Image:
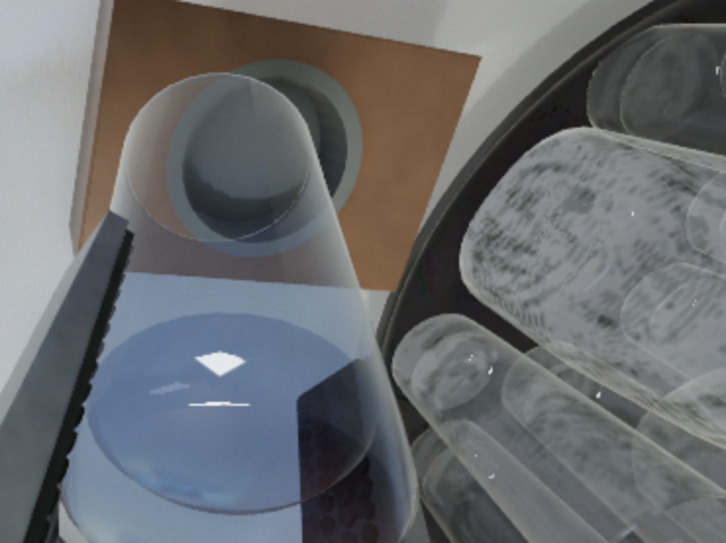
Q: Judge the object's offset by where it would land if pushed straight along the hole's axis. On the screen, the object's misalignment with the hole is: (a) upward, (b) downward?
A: (a) upward
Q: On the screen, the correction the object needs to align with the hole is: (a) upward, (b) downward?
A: (b) downward
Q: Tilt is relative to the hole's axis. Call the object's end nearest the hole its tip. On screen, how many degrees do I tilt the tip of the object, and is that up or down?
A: 8°, down
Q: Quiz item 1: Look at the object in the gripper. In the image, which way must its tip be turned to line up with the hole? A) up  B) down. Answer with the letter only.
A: B
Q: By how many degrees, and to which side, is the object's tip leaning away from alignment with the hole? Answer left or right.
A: 16 degrees, right
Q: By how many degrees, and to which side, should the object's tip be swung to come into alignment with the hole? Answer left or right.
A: 16 degrees, left
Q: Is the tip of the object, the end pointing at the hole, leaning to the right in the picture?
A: Yes
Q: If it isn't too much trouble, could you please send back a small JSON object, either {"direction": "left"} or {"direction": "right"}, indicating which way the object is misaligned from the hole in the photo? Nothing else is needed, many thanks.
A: {"direction": "left"}
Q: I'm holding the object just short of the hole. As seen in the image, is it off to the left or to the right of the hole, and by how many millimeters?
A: To the left, 24.6 mm
